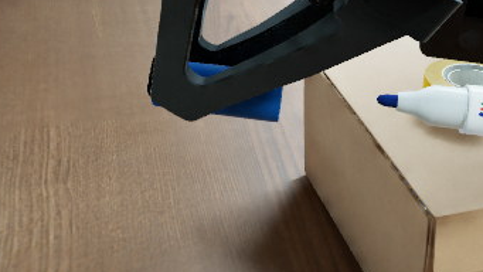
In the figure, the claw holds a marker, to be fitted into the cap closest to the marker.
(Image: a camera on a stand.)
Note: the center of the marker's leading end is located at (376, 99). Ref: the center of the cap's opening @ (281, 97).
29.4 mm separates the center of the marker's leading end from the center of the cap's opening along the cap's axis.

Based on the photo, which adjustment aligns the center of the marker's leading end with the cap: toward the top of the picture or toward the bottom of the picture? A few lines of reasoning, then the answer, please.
Leading end at (376, 99), cap at (281, 97)
Gap along the axis ≈ 29.4 mm
Pushed straight in, it lands at (282, 87)
Its miss has a component of 10.5 px toward the top of the picture
Scale that way ≈ 3.24 px/mm
Offset = 10.5 / 3.24 = 3.2 mm
Answer: down

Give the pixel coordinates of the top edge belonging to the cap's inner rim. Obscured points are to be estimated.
(283, 75)

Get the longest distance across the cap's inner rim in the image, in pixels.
44

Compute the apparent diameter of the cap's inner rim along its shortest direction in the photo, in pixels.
1

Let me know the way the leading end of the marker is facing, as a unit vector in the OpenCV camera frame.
[-0.99, -0.11, -0.06]

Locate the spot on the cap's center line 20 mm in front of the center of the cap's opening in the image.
(345, 105)
